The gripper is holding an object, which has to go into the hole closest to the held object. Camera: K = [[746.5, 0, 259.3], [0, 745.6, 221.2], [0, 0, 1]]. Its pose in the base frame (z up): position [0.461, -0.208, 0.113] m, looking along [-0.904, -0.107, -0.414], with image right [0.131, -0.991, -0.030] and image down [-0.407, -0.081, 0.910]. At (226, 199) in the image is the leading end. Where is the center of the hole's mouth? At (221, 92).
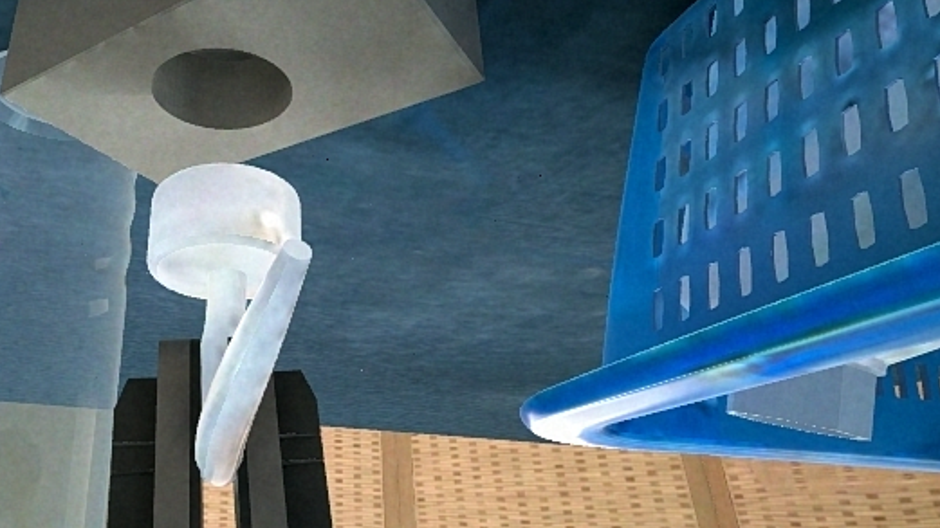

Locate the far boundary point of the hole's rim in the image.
(220, 129)
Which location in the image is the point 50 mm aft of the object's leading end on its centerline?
(221, 441)
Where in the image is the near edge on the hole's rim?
(223, 48)
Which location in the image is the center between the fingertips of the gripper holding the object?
(215, 396)
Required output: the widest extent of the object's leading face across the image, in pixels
146 px
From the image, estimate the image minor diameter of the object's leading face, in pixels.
74 px
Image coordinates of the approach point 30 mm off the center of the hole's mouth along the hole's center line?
(214, 210)
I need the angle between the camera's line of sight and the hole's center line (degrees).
56°
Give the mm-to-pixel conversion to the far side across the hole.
2.5
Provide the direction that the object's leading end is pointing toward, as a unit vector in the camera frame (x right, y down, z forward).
[0.00, -0.88, 0.48]
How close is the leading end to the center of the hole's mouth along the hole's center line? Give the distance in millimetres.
28.5 mm
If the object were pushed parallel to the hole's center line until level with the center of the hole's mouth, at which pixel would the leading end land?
(232, 86)
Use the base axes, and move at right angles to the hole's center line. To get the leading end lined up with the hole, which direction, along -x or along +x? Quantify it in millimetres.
-x, 2.9 mm
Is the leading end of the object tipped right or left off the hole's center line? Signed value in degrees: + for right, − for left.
-2
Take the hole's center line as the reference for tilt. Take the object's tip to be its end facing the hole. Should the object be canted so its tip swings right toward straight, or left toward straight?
Right
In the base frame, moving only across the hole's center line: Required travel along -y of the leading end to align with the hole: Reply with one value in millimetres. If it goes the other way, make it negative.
-2.2
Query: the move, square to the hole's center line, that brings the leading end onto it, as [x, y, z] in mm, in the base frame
[-2.9, 2.2, 0.0]
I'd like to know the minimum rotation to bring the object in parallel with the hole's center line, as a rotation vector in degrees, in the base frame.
[-1, -4, 0]
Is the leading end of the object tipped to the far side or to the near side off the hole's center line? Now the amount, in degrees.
far side, 4°
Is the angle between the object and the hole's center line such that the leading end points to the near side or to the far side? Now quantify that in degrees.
far side, 4°
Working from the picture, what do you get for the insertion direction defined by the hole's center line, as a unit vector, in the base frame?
[0.00, 0.00, -1.00]
